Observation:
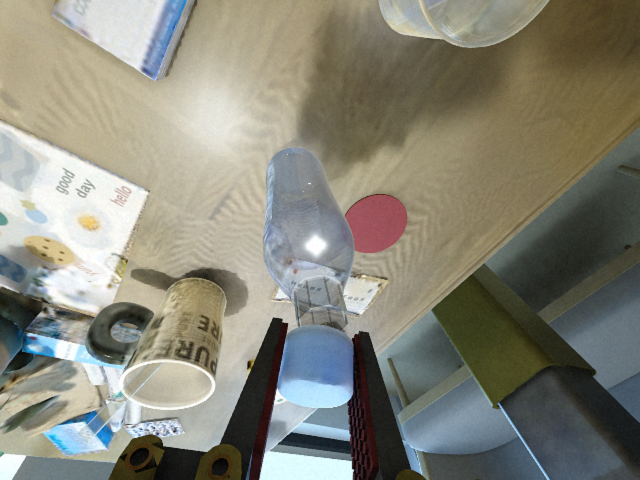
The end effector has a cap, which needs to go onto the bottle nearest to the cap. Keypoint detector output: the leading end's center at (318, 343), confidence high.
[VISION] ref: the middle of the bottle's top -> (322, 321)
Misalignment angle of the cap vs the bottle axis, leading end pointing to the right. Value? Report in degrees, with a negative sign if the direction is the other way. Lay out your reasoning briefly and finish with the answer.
Leading end at (318, 343)
20 mm back along its center line: (315, 388)
If it were straight, that would be at (325, 385)
The difference has a component of 11.0 px to the left
At about 2.47 px/mm, that's 11.0 / 2.47 = 4.5 mm
Its tail end leans asin(4.5 / 20) = 13° that way, so its leading end points to the right
Answer: 13
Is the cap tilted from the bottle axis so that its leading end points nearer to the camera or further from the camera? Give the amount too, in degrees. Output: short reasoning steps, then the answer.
If it were straight, the cap would be seen about 54° from end-on
It's seen about 60° from end-on
Its tail end leans 60 - 54 = 6° further from the camera, so its leading end points nearer to the camera
Answer: Nearer, 6°
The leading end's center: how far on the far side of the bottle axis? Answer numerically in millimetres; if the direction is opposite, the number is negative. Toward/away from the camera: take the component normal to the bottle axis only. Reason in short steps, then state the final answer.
Leading end at (318, 343), bottle at (322, 321)
Gap along the axis ≈ 9.0 mm
Pushed straight on, it lands at (316, 327)
Its miss has a component of 4.5 px further from the camera
Scale that way ≈ 1.35 px/mm
Offset = 4.5 / 1.35 = 3.3 mm
Answer: 3.3
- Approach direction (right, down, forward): [-0.14, -0.54, 0.83]
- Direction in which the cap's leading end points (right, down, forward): [0.07, -0.64, 0.77]
